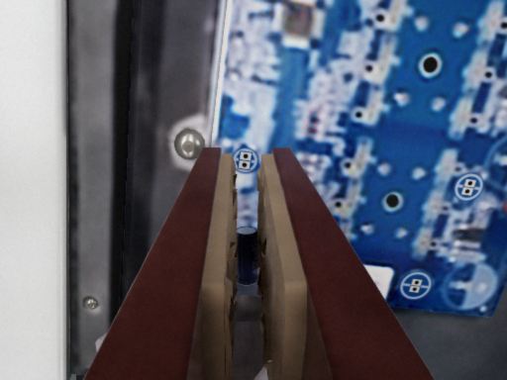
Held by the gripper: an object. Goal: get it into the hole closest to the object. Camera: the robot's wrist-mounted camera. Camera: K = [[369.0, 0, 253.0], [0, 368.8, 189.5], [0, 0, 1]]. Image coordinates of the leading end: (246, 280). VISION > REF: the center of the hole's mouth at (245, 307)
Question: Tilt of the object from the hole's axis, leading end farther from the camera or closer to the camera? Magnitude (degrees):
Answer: 1.8 degrees closer
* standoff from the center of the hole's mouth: 3.4 mm
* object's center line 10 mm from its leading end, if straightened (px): (247, 235)
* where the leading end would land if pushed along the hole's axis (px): (246, 295)
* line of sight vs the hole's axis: 54.0 degrees
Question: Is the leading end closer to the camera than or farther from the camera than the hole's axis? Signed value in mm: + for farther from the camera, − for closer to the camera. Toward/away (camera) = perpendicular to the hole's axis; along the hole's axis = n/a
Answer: 4.3
